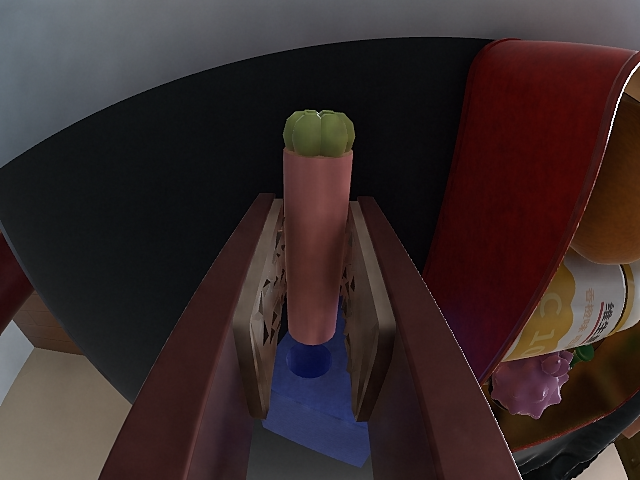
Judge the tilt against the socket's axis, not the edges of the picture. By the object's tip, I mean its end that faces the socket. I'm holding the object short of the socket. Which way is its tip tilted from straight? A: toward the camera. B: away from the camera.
A
